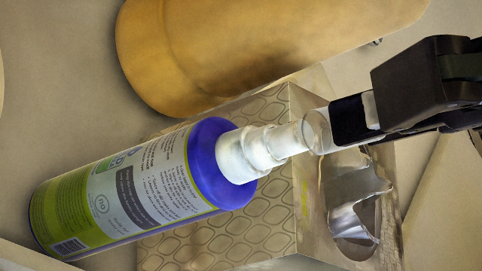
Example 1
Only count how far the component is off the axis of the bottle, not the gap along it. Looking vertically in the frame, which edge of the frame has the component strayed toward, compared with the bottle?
The bottom edge
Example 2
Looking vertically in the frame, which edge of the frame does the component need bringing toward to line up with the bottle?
The top edge
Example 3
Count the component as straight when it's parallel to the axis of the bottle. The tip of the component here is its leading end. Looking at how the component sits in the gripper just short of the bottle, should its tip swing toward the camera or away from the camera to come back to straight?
Its tip should swing 5° toward the camera.
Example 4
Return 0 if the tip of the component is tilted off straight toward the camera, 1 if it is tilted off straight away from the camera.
1
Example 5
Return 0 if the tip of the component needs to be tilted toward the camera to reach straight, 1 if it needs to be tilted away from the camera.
0
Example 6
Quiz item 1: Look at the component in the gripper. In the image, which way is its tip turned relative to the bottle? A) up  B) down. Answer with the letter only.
A
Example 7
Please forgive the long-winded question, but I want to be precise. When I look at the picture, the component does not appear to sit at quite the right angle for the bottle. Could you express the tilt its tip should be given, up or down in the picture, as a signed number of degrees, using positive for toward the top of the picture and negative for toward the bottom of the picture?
-5°
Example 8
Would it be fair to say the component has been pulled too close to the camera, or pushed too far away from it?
pushed
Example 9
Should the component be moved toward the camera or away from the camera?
toward the camera
